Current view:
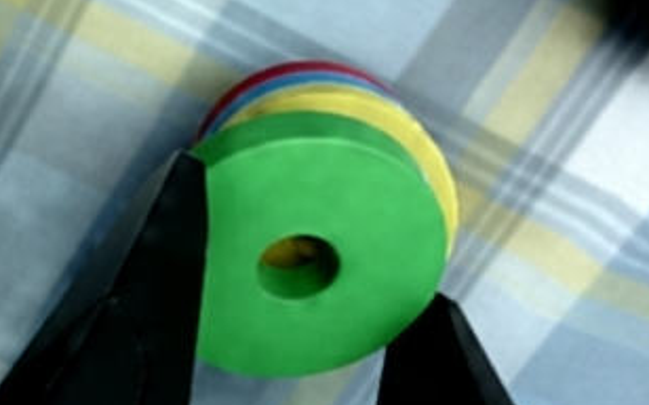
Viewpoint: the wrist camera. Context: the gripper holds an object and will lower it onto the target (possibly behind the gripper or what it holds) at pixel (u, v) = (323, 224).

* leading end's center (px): [289, 235]
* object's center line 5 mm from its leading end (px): [294, 257]
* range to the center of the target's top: 15.5 cm
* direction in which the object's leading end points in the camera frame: [-0.10, -0.53, 0.84]
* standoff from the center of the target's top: 11.5 mm
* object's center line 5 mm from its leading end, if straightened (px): [292, 249]
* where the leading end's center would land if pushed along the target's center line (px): [283, 207]

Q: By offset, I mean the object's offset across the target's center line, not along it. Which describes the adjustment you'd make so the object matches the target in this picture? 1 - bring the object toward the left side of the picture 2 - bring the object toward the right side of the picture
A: 2

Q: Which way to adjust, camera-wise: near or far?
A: Far.

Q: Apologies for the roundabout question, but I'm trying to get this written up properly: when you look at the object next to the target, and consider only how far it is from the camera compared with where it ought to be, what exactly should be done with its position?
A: Move it farther from the camera

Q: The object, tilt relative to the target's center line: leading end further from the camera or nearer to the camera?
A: nearer

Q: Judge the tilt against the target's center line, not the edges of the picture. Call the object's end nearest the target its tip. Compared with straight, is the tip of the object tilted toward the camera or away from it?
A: The tip is tilted 15.1° toward the camera.
